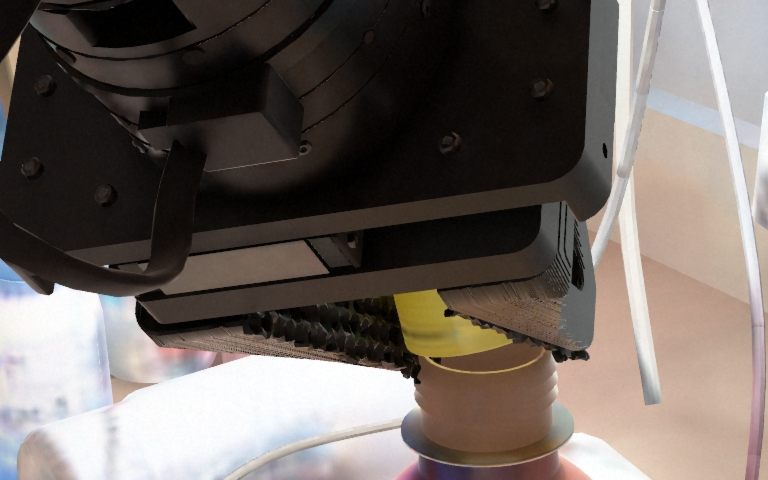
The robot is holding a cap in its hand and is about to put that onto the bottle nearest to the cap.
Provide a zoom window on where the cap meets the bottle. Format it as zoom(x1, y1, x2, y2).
zoom(340, 190, 610, 460)
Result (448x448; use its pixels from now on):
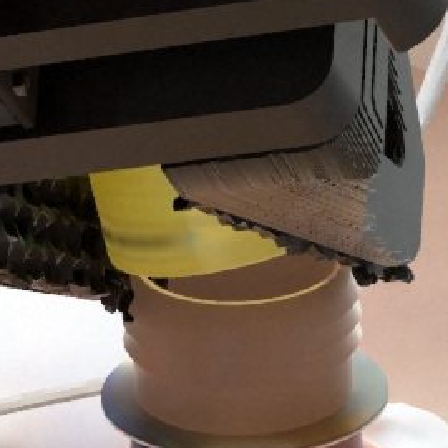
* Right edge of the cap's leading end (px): [375, 192]
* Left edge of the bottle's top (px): [127, 265]
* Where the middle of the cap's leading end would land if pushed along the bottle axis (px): [243, 274]

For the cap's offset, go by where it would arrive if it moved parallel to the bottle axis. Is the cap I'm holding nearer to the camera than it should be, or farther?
It's nearer than it should be.

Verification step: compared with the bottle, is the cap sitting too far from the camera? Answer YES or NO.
NO

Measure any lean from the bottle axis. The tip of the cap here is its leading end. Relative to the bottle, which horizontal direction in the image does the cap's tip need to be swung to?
Left
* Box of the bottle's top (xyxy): [130, 218, 348, 306]
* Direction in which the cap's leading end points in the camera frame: [0.26, 0.93, 0.25]
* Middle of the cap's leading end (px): [242, 225]

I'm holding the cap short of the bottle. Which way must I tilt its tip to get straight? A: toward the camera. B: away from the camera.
B

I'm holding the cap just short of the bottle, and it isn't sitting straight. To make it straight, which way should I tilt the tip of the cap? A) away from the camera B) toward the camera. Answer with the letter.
A
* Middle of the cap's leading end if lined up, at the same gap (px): [237, 213]
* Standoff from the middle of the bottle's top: 6 mm

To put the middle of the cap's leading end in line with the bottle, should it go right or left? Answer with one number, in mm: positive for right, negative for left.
0
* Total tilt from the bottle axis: 14°
